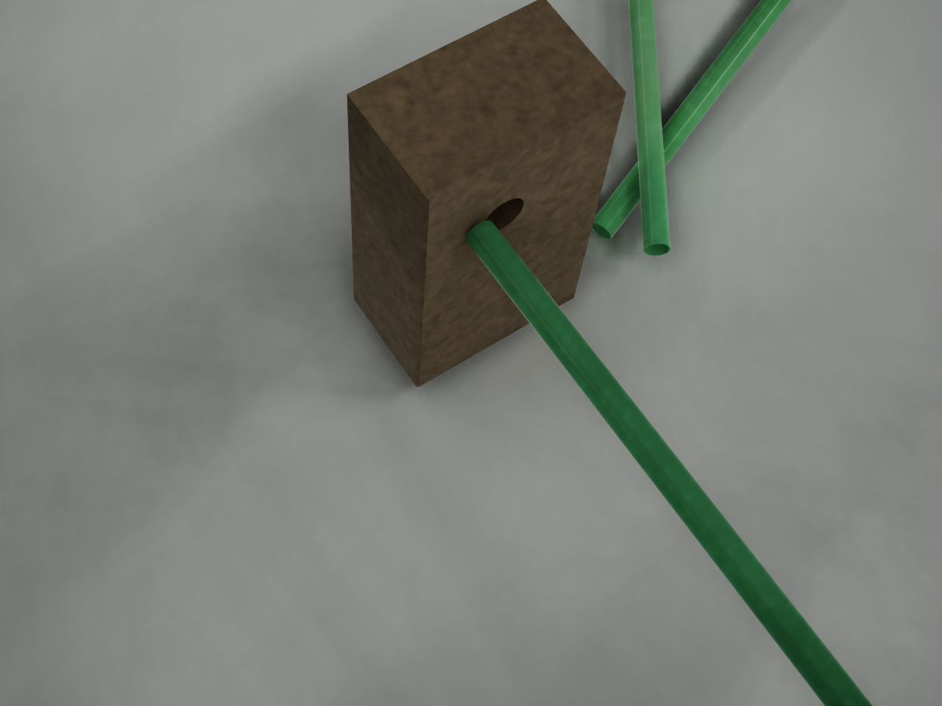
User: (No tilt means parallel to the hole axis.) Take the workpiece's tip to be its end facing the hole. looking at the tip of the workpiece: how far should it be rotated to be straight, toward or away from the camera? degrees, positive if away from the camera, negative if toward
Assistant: -3°
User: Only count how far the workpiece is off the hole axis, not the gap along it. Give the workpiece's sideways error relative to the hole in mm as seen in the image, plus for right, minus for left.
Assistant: -6.5 mm
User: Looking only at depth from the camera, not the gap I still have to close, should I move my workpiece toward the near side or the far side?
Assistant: Toward the far side.
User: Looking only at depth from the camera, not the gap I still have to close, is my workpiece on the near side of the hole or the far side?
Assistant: It's on the near side.
